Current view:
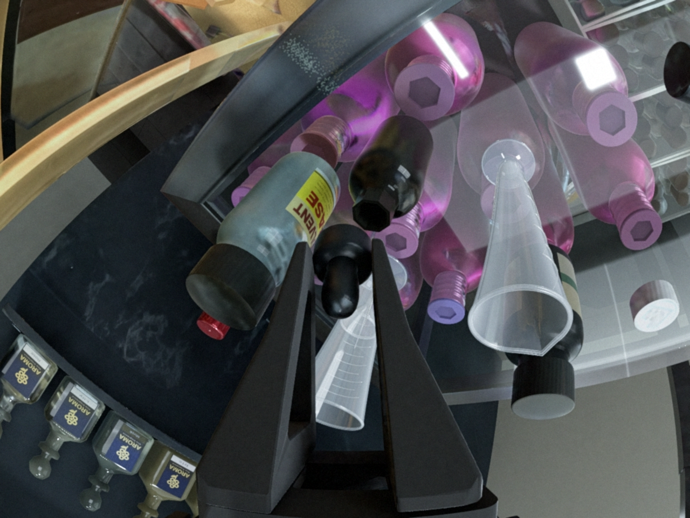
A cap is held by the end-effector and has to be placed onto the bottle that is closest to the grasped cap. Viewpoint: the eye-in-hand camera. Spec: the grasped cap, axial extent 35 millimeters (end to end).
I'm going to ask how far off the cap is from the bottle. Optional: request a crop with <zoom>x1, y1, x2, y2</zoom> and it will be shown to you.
<zoom>240, 130, 450, 340</zoom>
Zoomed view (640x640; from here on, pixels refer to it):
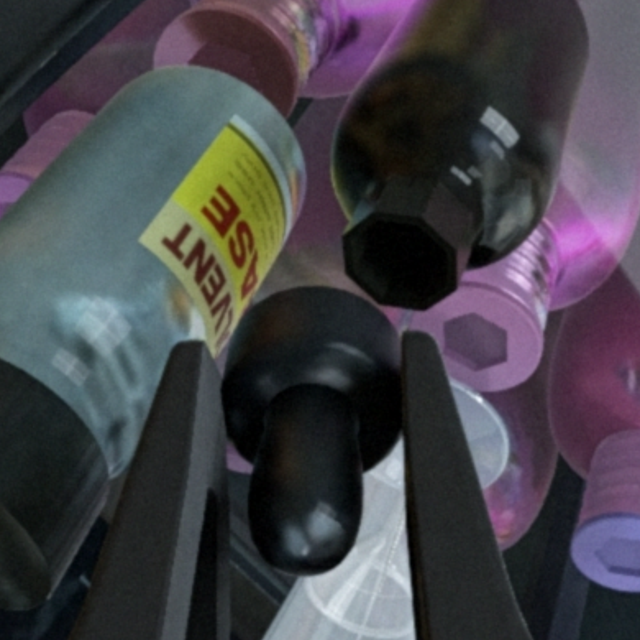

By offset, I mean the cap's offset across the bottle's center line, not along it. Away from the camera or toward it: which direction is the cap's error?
Away from the camera.

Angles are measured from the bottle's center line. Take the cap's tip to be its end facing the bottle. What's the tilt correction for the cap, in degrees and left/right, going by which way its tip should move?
12° right

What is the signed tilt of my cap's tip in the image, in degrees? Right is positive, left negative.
-12°

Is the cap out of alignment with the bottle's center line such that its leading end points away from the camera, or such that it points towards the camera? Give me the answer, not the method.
away

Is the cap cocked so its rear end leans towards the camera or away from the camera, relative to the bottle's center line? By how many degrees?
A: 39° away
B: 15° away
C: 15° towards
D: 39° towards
C

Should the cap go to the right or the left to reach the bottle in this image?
The right

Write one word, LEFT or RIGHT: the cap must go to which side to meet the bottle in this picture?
RIGHT

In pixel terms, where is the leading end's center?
[316, 358]

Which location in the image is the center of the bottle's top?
[399, 262]

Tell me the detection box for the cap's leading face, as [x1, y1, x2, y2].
[228, 281, 404, 429]

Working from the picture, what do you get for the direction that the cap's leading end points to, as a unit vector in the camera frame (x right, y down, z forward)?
[0.04, -0.58, 0.82]

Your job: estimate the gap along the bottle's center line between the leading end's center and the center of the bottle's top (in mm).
19.9 mm
